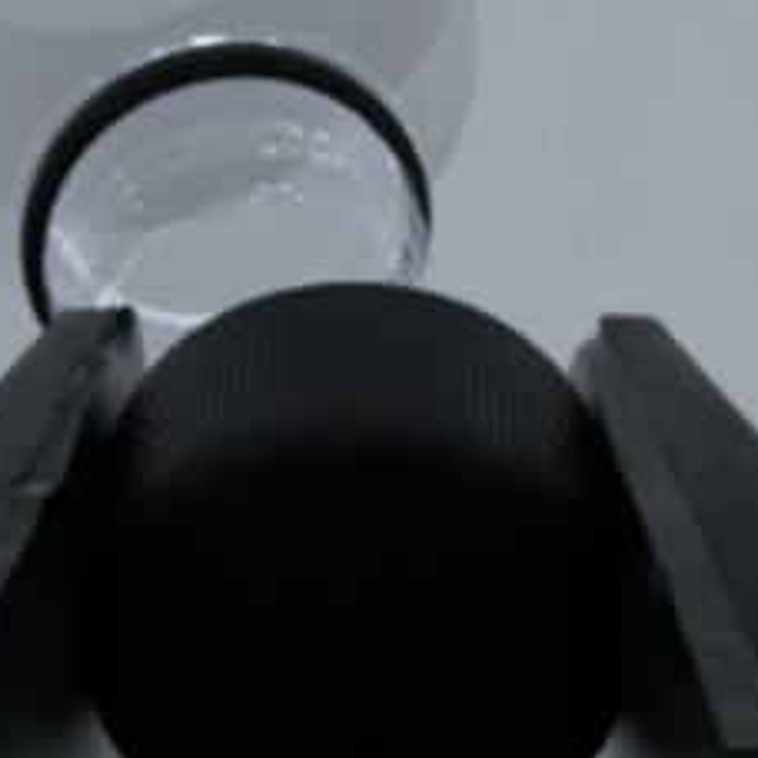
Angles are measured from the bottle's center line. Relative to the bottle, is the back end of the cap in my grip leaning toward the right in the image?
No
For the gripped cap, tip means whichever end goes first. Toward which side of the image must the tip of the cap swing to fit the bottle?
Left
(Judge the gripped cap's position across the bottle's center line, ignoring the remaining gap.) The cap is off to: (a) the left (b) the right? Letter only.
b
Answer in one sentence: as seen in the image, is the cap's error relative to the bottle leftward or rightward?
Its error is rightward.
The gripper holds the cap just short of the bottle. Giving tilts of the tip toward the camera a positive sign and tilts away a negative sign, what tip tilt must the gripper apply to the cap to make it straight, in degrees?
+3°
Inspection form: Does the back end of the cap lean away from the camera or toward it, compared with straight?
The back end leans 3° toward the camera.
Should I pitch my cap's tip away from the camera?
No.
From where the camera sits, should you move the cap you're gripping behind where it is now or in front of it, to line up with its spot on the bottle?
Behind
